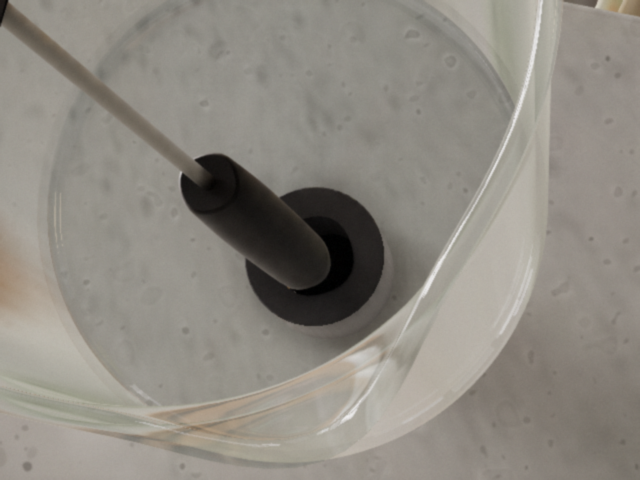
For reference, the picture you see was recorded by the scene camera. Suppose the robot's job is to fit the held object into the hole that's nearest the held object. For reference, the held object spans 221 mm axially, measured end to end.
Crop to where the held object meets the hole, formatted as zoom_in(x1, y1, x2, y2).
zoom_in(230, 180, 400, 350)
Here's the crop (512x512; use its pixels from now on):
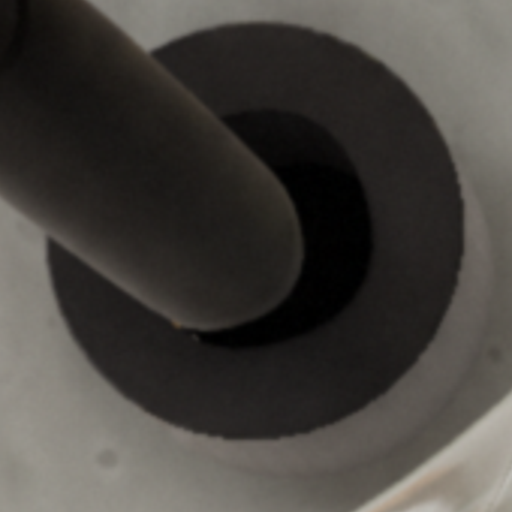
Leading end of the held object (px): (223, 249)
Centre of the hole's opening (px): (252, 228)
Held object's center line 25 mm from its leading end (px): (141, 180)
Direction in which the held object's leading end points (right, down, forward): [0.21, 0.19, 0.96]
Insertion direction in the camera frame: [0.11, 0.14, 0.98]
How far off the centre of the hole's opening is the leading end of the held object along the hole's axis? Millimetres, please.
Unclear when looking along the axis: probably 0 to 9 mm. A look from the side would settle it.
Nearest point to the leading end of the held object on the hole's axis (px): (247, 222)
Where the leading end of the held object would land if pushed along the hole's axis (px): (228, 254)
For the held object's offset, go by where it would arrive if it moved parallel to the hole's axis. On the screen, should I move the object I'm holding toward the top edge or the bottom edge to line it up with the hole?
top
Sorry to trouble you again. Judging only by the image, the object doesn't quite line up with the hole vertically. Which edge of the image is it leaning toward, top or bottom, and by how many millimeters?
Bottom, 2 mm
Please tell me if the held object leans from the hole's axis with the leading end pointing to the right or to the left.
Right
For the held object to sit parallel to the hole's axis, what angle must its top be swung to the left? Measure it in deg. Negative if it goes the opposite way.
-5.9
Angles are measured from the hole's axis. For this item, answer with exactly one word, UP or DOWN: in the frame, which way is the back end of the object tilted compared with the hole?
UP
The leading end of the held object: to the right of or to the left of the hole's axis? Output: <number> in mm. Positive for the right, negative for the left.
-2
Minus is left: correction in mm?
2 mm
